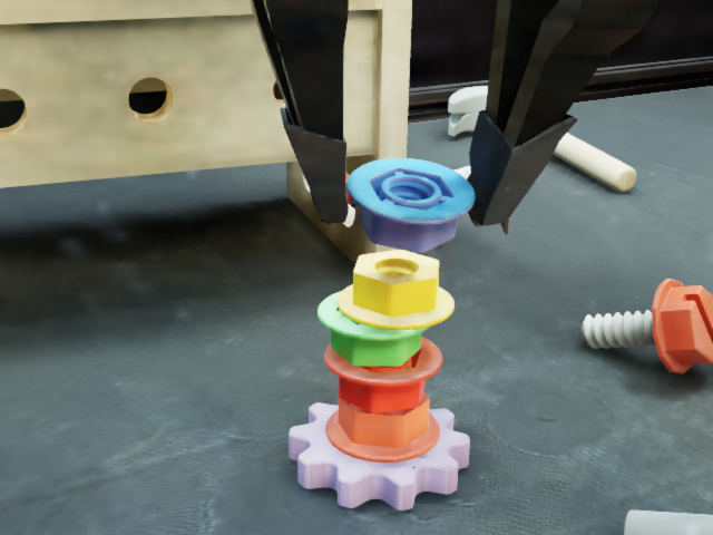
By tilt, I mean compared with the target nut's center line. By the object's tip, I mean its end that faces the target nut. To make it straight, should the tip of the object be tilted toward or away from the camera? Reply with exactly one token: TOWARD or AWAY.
TOWARD

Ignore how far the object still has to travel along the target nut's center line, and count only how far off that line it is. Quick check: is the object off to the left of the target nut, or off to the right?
It's off to the right.

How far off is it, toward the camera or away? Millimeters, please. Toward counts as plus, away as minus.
+9.4 mm

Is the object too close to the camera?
Yes.

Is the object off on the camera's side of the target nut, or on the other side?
the camera's side

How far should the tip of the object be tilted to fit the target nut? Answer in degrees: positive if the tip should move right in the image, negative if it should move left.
+5°

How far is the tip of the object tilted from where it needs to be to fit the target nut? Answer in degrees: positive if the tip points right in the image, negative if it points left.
-5°
